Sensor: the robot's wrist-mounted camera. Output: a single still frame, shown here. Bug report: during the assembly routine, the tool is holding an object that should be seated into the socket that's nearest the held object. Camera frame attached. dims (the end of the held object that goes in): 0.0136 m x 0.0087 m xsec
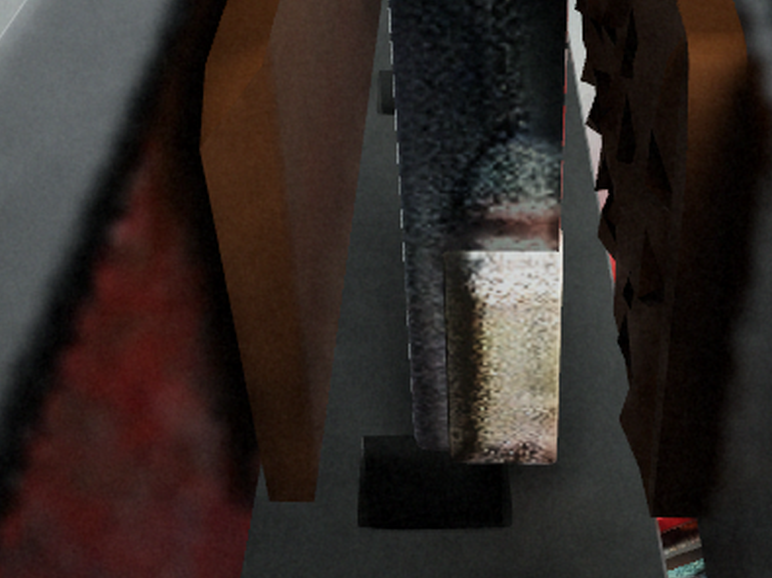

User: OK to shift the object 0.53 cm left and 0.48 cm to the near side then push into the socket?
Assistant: No. Roll the object 2 deg counterclockwise, as seen from its rear end. Then make that move, and guide it straight in.
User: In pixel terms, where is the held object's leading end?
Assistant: (487, 428)
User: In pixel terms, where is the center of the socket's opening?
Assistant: (434, 480)
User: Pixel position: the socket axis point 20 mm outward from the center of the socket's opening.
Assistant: (428, 336)
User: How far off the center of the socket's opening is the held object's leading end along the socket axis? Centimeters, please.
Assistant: 0.06 cm
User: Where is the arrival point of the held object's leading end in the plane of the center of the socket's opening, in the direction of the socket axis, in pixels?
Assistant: (487, 432)
